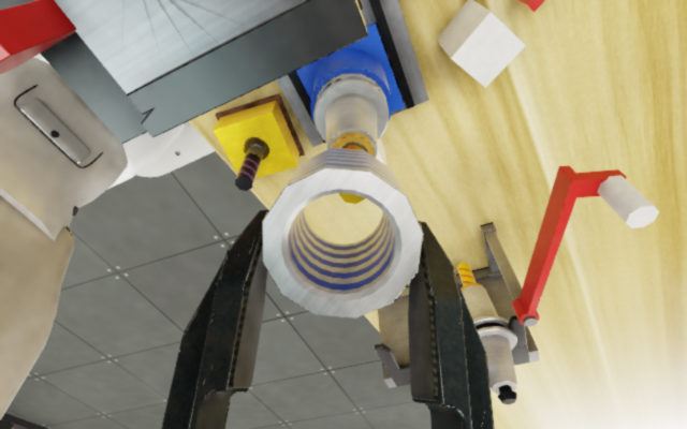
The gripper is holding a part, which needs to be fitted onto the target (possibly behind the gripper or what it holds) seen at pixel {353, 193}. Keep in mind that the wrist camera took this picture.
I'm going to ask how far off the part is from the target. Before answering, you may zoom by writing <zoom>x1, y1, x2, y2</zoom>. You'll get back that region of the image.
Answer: <zoom>220, 110, 440, 330</zoom>
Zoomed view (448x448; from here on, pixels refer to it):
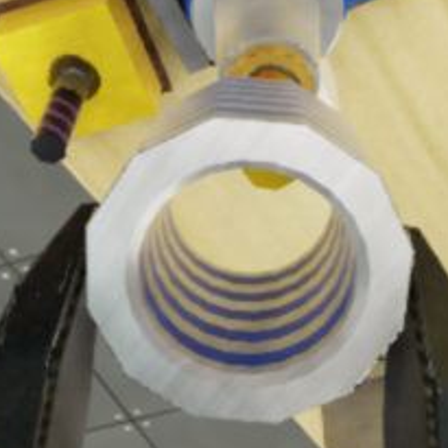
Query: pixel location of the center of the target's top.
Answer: x=271, y=168
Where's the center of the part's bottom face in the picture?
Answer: x=251, y=194
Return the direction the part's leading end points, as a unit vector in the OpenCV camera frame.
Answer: [0.01, -0.30, 0.96]
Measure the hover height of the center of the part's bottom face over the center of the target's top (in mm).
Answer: 9.4 mm
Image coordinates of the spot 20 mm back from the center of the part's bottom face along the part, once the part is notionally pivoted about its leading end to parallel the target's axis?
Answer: x=250, y=263
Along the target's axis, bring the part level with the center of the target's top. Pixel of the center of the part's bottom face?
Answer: x=251, y=167
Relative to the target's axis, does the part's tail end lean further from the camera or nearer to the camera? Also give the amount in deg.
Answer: nearer, 21 deg
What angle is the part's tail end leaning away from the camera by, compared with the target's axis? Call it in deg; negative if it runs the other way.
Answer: -21
